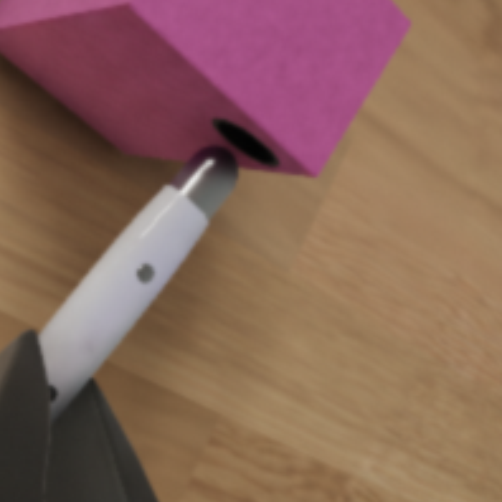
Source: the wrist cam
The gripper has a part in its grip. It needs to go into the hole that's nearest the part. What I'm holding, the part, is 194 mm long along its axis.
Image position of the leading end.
[229, 151]
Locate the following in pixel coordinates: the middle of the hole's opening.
[245, 142]
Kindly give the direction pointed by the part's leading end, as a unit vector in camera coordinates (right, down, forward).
[0.63, -0.77, 0.10]
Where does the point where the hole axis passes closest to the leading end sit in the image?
[242, 148]
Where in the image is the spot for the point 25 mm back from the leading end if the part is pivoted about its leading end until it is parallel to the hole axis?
[169, 246]
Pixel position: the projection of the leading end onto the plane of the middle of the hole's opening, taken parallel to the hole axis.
[232, 146]
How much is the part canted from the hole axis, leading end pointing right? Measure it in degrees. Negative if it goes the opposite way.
6.6
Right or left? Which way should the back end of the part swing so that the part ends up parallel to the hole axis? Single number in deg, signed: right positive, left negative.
6.6
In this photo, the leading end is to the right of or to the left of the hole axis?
Left
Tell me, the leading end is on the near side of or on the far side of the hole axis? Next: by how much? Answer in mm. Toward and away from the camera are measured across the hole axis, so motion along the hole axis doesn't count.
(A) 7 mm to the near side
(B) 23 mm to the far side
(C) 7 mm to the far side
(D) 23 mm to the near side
C
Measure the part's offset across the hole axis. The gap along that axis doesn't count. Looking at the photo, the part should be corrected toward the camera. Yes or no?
Yes
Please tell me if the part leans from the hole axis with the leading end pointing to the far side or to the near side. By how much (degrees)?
2.0 degrees to the far side
